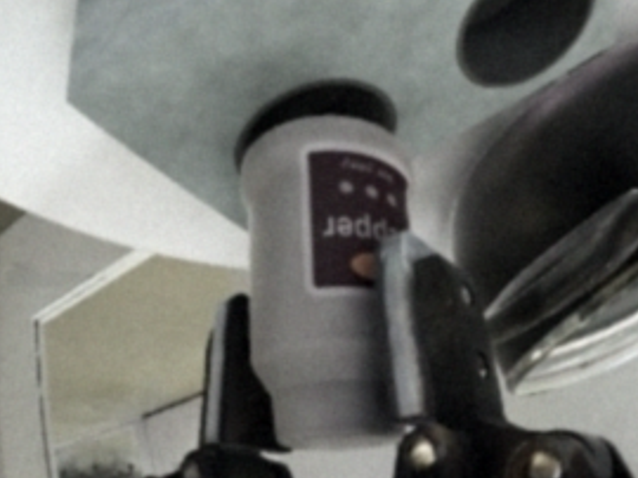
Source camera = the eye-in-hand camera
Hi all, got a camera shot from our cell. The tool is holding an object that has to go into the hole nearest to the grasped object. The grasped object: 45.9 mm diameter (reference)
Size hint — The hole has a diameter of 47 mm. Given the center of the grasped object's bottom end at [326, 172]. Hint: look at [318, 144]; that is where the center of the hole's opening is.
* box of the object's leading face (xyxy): [241, 113, 411, 217]
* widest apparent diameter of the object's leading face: 169 px
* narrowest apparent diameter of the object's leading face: 105 px
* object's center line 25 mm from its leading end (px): [329, 254]
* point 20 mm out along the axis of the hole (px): [339, 197]
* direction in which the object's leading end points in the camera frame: [-0.04, -0.75, 0.66]
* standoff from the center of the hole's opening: 16 mm
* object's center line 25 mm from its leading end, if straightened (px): [357, 250]
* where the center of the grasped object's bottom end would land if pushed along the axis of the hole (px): [310, 129]
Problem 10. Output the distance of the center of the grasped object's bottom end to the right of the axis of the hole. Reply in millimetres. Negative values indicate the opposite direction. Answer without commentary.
-1
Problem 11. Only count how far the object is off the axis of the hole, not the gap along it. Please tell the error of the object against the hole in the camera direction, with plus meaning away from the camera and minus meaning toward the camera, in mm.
-8 mm
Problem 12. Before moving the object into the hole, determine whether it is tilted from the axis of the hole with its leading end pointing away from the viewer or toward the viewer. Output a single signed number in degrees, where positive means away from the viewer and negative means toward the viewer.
3.6
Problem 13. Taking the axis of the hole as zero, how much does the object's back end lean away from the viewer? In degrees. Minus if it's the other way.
-3.6
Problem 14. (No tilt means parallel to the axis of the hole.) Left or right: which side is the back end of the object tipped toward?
Left
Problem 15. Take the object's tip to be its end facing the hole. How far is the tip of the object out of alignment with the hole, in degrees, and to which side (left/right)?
15.5 degrees, right
